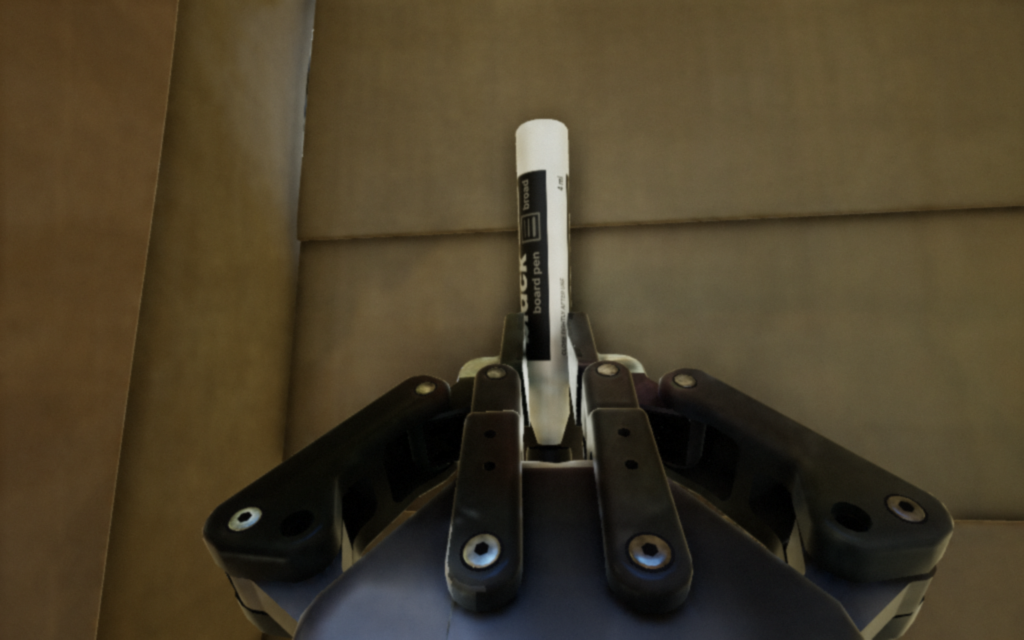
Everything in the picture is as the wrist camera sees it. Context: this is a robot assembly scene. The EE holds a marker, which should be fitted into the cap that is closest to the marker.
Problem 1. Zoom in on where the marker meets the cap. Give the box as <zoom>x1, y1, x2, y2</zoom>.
<zoom>450, 320, 640, 510</zoom>
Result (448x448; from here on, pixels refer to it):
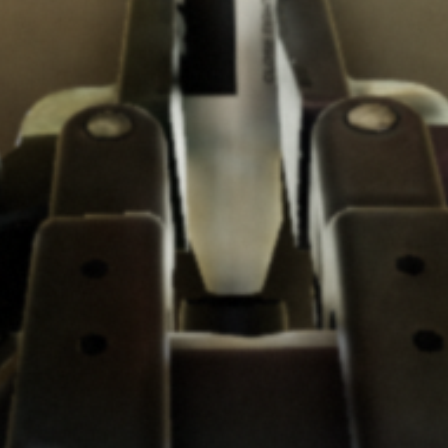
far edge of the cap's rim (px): (232, 299)
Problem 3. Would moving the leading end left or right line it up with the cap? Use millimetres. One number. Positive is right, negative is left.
-0.2
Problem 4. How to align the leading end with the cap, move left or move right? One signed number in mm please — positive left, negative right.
0.2
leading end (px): (234, 289)
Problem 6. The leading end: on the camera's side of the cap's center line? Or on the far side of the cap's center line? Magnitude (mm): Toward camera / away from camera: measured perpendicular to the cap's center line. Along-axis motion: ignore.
Unclear from this view: probably between 9.0 mm to the camera's side and 7.0 mm to the far side. A closer look or another angle would help.
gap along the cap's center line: 1.9 mm
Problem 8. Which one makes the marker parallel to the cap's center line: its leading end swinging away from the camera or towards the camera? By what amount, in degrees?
towards, 8°
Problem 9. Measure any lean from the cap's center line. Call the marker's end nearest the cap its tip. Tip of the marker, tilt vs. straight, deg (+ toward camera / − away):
-8°
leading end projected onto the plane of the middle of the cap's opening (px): (234, 302)
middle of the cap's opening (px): (232, 303)
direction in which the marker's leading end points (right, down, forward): [0.02, 1.00, -0.05]
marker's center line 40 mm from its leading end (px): (227, 15)
